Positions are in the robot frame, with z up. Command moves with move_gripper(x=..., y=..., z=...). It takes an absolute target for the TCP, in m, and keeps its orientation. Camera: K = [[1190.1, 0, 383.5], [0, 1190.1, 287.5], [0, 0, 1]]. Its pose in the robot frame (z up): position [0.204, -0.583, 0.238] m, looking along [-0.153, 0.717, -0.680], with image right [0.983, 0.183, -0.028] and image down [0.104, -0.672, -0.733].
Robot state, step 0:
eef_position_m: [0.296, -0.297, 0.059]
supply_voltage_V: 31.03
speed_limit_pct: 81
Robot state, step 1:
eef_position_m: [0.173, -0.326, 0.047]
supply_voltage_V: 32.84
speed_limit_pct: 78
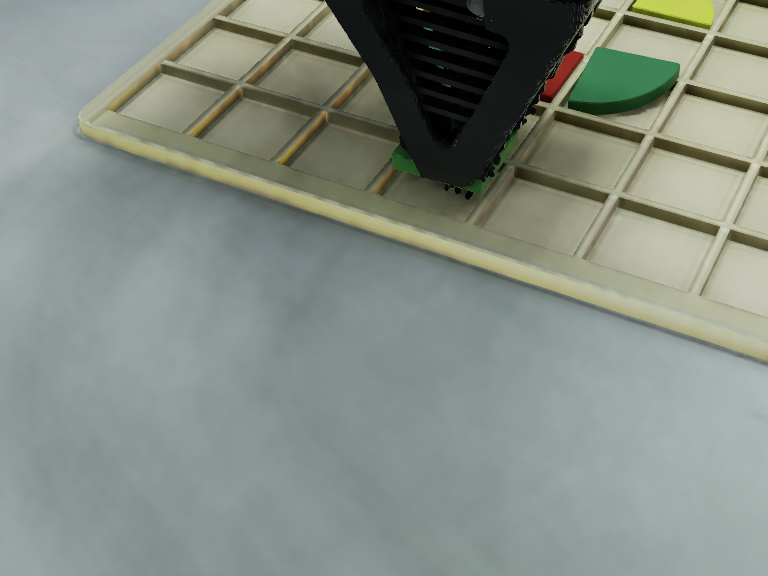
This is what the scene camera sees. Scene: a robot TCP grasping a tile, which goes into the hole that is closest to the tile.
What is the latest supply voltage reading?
32.84 V
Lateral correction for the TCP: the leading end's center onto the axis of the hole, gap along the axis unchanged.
move_gripper(x=0.169, y=-0.331, z=0.047)
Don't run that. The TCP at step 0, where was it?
[0.296, -0.297, 0.059]
